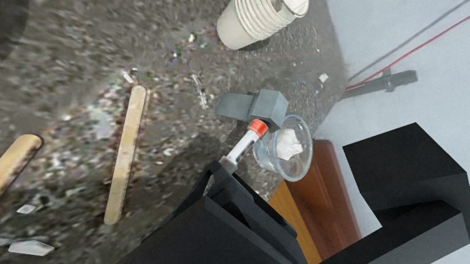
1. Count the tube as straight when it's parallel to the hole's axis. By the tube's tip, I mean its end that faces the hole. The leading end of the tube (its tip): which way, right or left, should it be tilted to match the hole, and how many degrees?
Left, 19°
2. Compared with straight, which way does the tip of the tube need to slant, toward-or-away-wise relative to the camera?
Away from the camera
